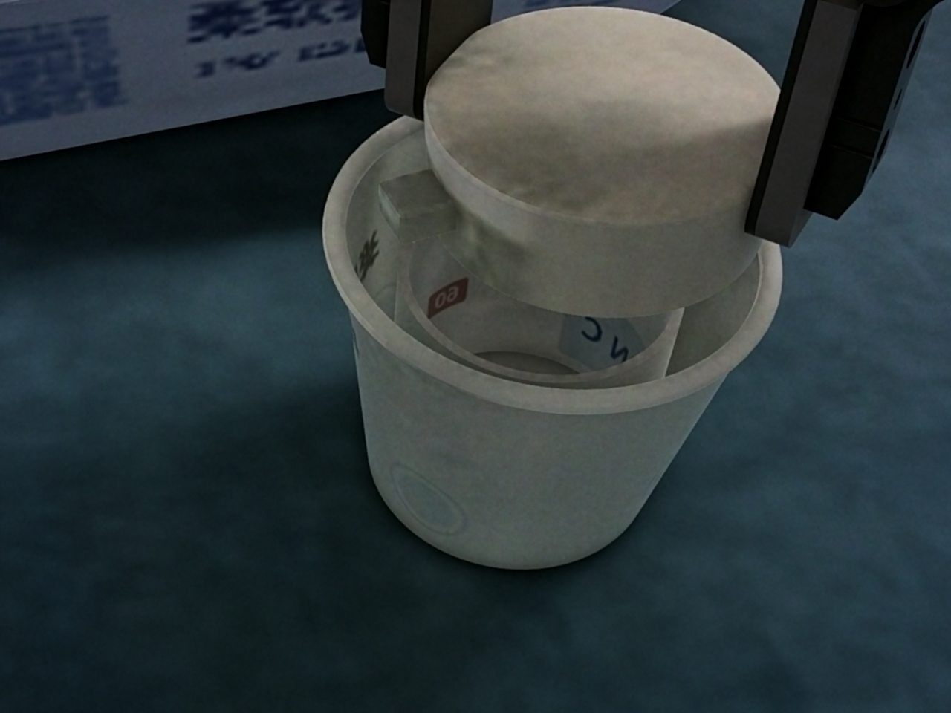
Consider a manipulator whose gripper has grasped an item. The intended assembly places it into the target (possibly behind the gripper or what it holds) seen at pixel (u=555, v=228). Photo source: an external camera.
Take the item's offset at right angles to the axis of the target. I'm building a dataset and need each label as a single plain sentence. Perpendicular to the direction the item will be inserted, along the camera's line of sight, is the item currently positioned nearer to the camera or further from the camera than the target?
It is positioned further from the camera.
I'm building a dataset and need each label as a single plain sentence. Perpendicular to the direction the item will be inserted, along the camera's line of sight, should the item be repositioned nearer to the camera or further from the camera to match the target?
It should be repositioned nearer to the camera.
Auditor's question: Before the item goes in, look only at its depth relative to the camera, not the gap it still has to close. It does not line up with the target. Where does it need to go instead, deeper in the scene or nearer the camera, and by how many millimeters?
Nearer the camera, 2 mm
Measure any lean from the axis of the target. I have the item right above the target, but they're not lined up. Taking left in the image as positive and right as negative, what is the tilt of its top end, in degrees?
3.8°
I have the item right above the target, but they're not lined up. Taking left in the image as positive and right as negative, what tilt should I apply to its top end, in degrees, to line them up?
-3.8°
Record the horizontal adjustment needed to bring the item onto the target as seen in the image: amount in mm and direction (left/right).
5 mm left
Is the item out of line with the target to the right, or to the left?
right
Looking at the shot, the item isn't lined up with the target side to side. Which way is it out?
Right
